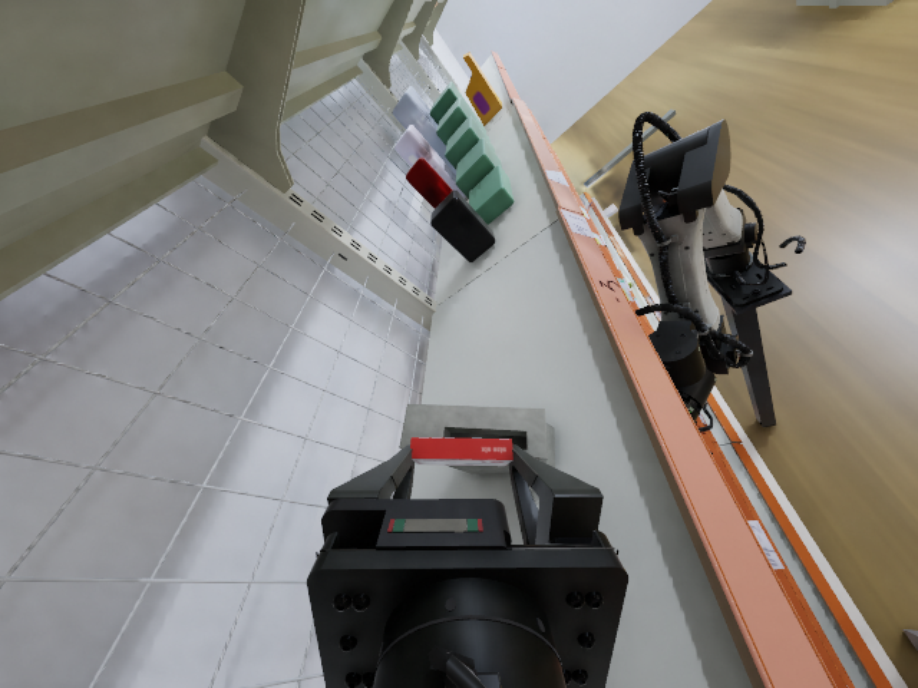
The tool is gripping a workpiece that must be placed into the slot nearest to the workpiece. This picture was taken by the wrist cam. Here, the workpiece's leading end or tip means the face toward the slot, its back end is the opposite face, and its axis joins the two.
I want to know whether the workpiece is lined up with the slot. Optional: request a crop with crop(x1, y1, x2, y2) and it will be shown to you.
crop(370, 360, 570, 560)
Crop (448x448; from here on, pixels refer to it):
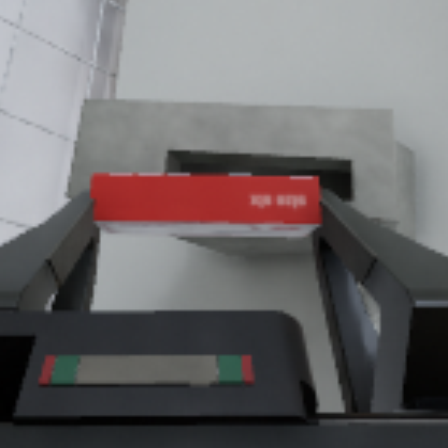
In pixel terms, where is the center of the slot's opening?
(255, 174)
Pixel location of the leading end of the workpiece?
(205, 215)
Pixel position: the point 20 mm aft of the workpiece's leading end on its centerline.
(205, 206)
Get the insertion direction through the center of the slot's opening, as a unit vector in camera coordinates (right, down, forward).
[0.20, 0.48, 0.85]
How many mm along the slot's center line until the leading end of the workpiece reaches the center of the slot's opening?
Unclear from nearly end-on: about 0 to 14 mm. A look from the side would settle it.
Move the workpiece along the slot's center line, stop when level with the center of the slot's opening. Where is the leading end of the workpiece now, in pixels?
(209, 218)
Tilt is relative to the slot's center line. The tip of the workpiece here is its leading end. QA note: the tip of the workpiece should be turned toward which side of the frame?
Right
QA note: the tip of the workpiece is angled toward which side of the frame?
Left
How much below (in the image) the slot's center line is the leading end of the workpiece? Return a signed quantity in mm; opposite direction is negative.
14.1
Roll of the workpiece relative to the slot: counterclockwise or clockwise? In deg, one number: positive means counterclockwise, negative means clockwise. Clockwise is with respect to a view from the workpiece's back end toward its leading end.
4
